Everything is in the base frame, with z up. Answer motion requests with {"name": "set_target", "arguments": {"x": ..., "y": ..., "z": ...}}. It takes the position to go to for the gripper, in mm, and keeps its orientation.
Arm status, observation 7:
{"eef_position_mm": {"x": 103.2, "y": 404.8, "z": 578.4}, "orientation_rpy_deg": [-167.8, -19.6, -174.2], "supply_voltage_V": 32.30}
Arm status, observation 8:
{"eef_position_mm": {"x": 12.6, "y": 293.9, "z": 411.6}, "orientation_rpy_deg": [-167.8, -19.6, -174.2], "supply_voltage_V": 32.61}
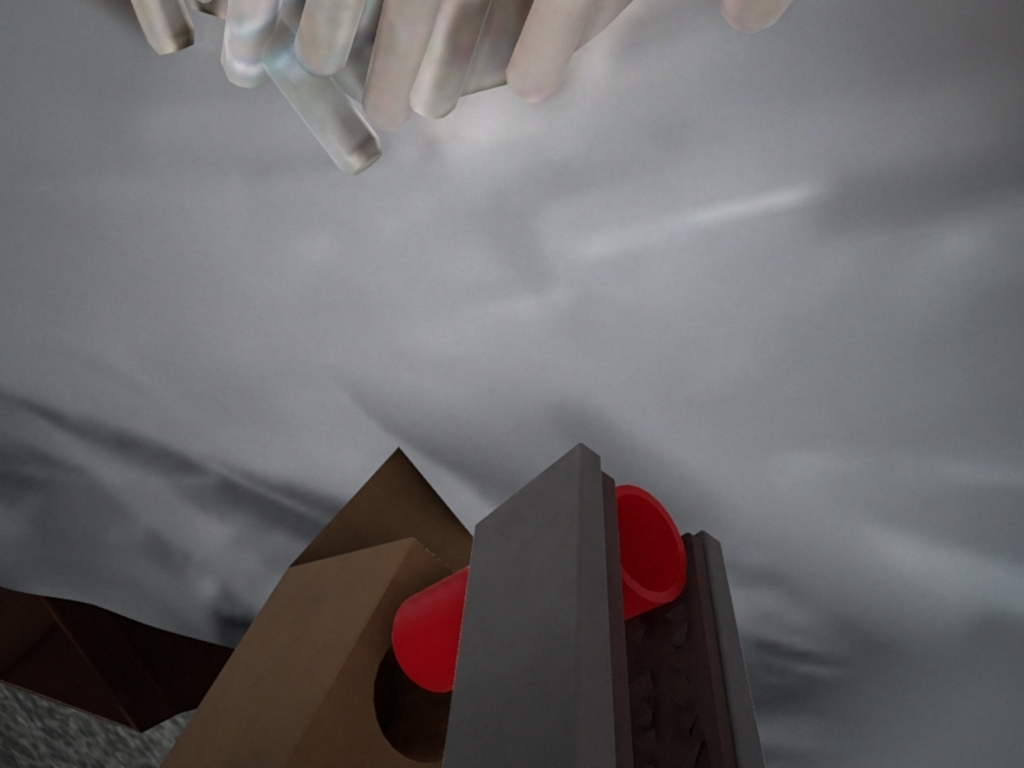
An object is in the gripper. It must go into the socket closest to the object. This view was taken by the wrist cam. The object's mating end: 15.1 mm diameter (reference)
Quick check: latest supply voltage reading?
32.61 V
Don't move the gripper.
{"name": "set_target", "arguments": {"x": 12.6, "y": 293.9, "z": 411.6}}
